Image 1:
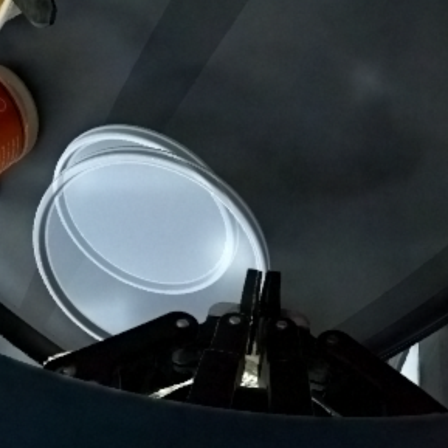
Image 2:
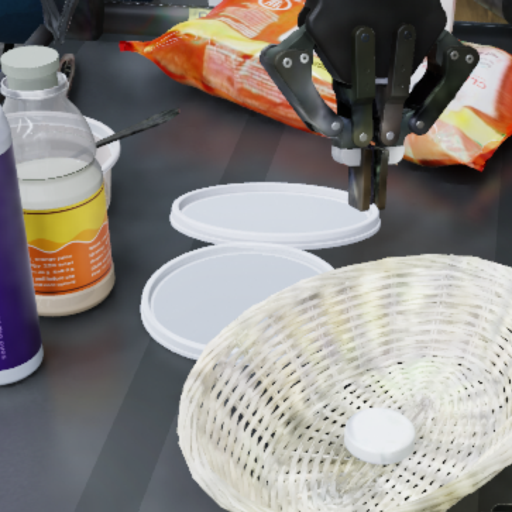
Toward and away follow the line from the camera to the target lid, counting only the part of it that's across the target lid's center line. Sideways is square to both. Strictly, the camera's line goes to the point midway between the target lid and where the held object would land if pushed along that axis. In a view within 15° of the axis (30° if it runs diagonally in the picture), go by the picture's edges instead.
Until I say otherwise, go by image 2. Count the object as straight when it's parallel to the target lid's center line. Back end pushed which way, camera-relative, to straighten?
Toward the camera.

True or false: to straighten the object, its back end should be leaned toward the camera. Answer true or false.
true

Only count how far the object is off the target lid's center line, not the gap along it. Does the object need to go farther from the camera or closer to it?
Closer to the camera, by 17 mm.

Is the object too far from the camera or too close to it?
Too far from the camera, by 17 mm.

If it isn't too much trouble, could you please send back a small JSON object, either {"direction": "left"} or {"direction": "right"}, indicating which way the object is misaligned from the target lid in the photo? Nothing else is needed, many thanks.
{"direction": "right"}

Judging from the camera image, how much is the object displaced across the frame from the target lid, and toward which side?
19 mm toward the right

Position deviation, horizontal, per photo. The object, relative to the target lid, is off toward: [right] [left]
Right

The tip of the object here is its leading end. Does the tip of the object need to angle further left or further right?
Further right
